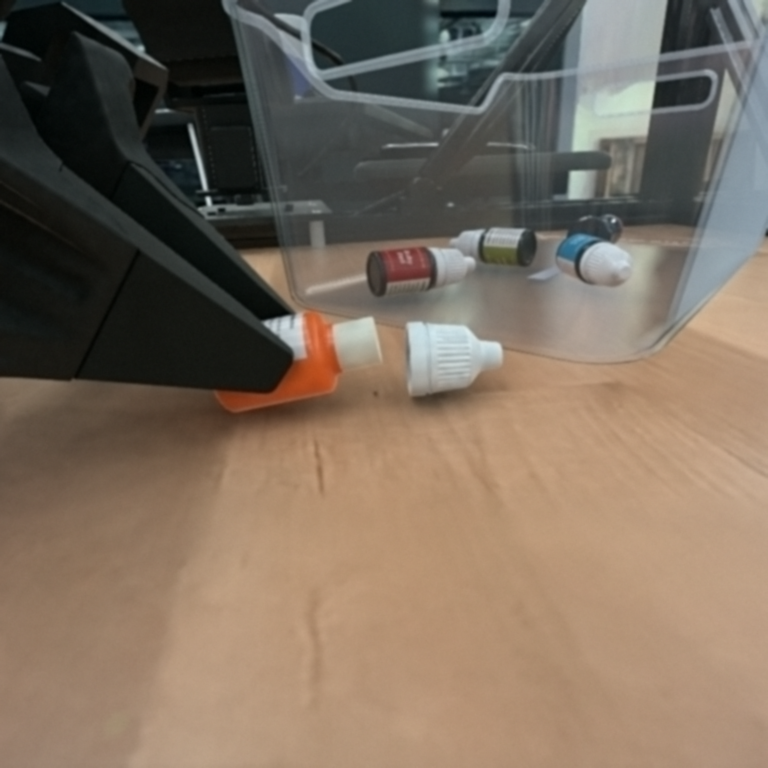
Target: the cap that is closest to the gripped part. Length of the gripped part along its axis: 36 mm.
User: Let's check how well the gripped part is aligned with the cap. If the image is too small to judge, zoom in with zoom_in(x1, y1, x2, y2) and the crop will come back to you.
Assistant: zoom_in(220, 220, 430, 430)
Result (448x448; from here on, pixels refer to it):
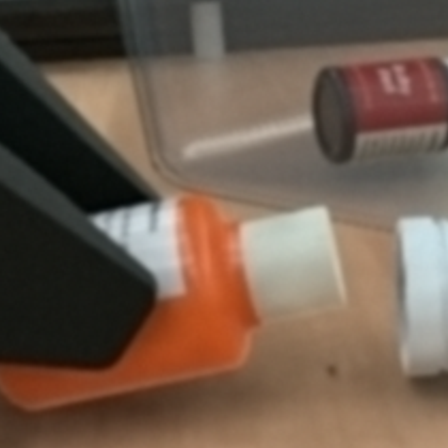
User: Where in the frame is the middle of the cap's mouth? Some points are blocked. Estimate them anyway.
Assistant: (401, 297)
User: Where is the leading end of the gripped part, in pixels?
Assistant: (335, 256)
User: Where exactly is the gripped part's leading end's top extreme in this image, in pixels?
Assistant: (324, 205)
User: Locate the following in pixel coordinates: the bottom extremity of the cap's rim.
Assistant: (404, 363)
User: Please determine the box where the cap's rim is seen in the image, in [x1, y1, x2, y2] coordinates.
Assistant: [396, 231, 407, 363]
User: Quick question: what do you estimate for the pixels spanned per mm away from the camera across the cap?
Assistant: 0.6
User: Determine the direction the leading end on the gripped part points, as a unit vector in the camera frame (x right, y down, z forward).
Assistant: [0.98, -0.20, -0.06]
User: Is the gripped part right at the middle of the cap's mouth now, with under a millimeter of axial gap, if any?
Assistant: no
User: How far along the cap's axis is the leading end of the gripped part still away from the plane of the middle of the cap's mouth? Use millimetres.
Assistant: 7 mm
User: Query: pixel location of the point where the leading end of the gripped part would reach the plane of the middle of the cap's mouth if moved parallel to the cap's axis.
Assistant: (402, 253)
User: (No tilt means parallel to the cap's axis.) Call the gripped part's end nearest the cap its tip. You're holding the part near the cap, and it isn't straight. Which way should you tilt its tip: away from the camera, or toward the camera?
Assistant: away
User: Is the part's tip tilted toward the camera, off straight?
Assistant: Yes.
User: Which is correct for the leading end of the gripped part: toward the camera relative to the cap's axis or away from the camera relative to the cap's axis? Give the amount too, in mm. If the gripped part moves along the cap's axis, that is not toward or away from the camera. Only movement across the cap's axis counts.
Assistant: Can't tell exactly from this view: somewhere between 16 mm toward and 2 mm toward. A closer look or another angle would help.
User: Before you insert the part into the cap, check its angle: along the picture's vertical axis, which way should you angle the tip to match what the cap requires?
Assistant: Down
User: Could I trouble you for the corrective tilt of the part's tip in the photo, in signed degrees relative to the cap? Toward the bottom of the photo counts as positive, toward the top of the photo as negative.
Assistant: +9°
